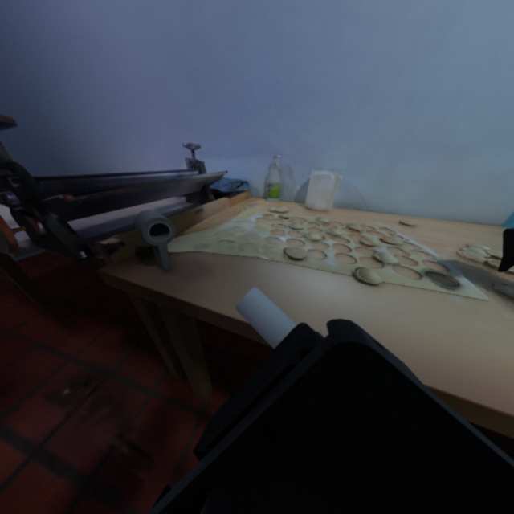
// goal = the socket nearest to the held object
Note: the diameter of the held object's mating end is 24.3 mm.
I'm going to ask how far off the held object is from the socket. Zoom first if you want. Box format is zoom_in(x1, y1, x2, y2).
zoom_in(120, 170, 360, 410)
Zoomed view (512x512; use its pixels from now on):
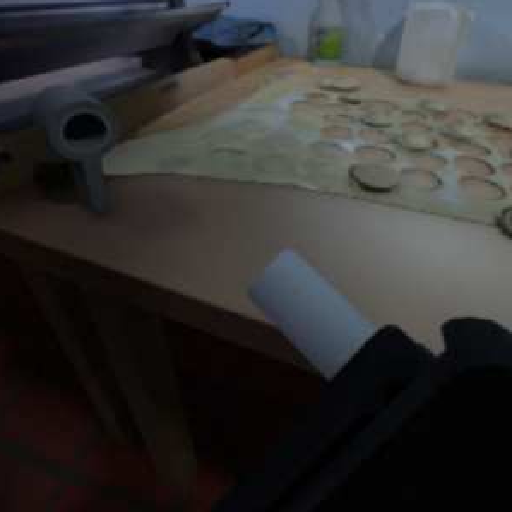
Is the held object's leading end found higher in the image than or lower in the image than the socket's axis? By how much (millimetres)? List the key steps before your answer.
Leading end at [269, 271], socket at [86, 131]
Gap along the axis ≈ 189.4 mm
Pushed straight in, it lands at [95, 126]
Its miss has a component of 3.1 px up in the image
Scale that way ≈ 1.37 px/mm
Offset = 3.1 / 1.37 = 2.3 mm
Final answer: 2.3 mm higher
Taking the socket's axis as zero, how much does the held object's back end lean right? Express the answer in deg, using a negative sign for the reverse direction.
6
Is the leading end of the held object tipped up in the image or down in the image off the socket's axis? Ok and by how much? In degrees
21° up
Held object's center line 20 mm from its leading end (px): [307, 309]
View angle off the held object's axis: 81°
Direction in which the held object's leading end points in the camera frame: [-0.73, -0.63, 0.27]
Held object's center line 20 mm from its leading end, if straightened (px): [306, 302]
